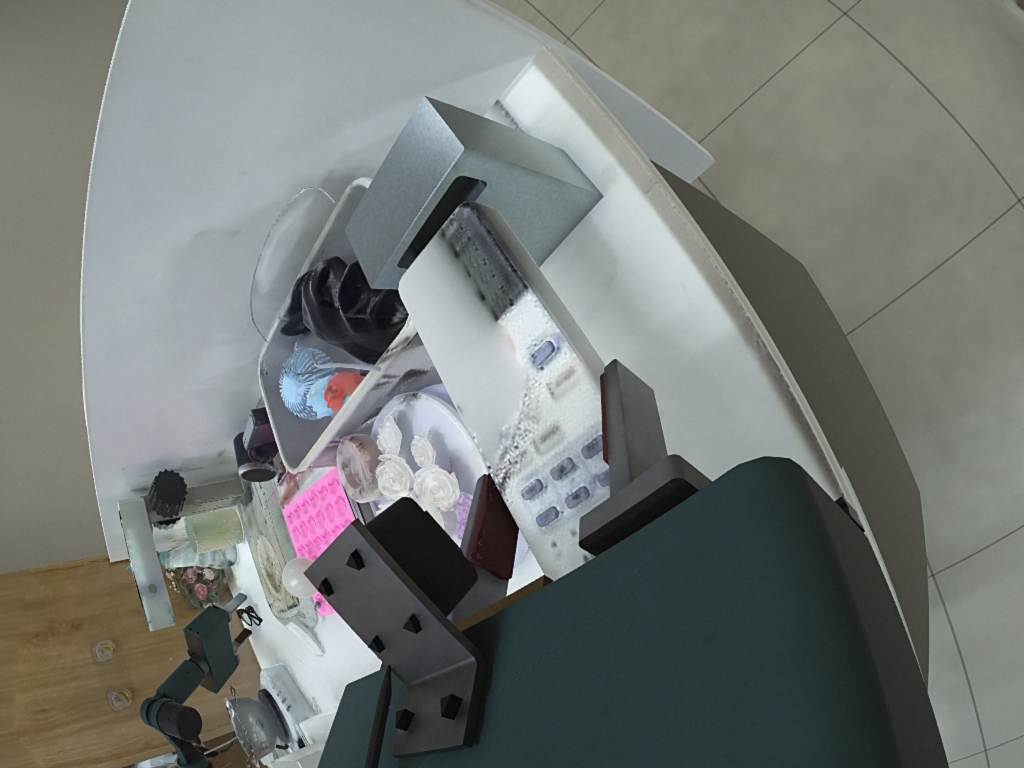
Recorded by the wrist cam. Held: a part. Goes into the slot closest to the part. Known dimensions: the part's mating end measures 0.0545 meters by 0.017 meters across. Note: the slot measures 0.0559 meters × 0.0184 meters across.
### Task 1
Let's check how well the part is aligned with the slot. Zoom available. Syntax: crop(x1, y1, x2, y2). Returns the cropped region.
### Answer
crop(200, 160, 700, 660)
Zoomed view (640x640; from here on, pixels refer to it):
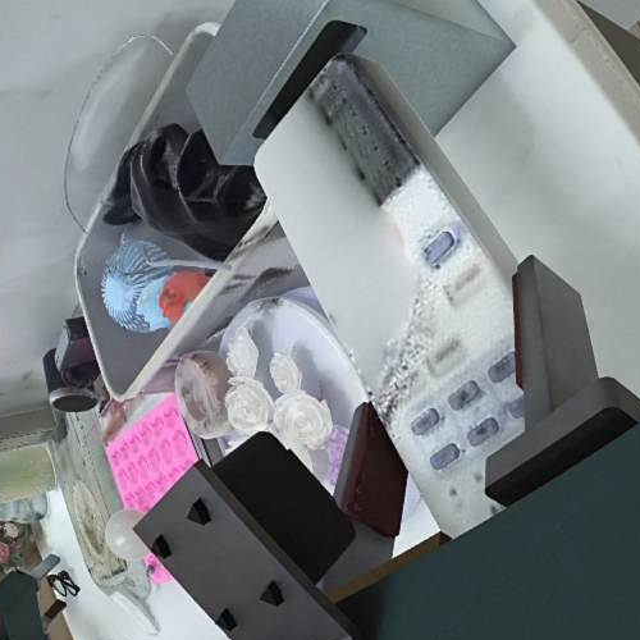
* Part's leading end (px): [308, 107]
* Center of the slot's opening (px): [307, 84]
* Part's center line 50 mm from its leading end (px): [379, 226]
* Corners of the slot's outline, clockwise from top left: [330, 17], [370, 28], [288, 140], [249, 137]
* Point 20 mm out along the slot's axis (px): [331, 124]
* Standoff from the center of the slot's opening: 15.7 mm
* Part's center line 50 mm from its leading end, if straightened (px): [378, 227]
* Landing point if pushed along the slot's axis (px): [289, 75]
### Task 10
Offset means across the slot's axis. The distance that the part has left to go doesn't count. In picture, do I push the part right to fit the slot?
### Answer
Yes
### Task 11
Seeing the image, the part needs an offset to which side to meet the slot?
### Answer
The right
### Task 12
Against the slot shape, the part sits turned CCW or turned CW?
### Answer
CW
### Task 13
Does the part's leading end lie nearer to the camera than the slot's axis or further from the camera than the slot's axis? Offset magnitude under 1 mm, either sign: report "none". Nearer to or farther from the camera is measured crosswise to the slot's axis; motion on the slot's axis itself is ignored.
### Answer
Nearer
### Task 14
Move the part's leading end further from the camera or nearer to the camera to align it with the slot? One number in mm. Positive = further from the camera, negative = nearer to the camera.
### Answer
8.9
